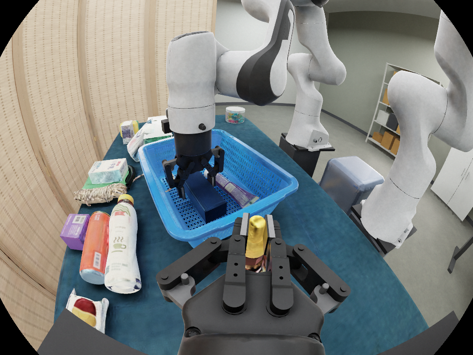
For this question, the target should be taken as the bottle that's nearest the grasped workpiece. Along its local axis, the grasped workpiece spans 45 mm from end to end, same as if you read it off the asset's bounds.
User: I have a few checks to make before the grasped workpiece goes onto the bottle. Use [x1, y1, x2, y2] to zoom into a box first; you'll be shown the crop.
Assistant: [200, 190, 300, 290]
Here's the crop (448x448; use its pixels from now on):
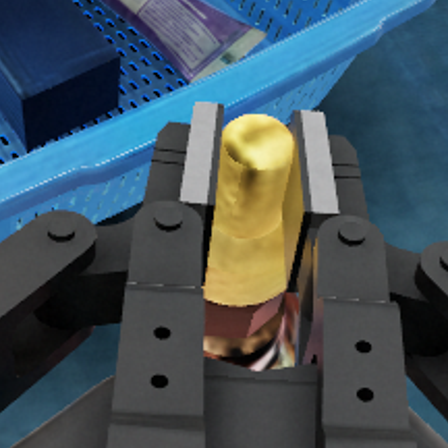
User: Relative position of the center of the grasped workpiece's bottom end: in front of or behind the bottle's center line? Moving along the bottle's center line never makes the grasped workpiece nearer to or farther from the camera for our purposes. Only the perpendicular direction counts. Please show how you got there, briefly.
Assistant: Lower end at (235, 247), bottle at (231, 264)
Gap along the axis ≈ 2.3 mm
Pushed straight on, it lands at (233, 251)
Its miss has a component of 13.2 px away from the viewer
Scale that way ≈ 3.23 px/mm
Offset = 13.2 / 3.23 = 4.1 mm
Answer: Behind
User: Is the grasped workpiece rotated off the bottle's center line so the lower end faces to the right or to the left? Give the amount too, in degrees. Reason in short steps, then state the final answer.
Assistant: Lower end at (235, 247)
30 mm back along its center line: (249, 180)
If it were straight, that would be at (251, 176)
The difference has a component of 0.7 px to the left
At about 4.4 px/mm, that's 0.7 / 4.4 = 0.2 mm
Its top leans asin(0.2 / 30) = 0° that way
Answer: 0 degrees
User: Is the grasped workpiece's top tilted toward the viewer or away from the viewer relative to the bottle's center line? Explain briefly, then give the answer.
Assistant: If it were straight, the grasped workpiece would be seen about 34° from end-on
It's seen about 31° from end-on
Its top leans 34 - 31 = 3° toward the viewer, so its lower end points away from the viewer
Answer: Toward
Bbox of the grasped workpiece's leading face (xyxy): [166, 191, 303, 307]
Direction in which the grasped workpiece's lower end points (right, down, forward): [-0.04, 0.78, 0.62]
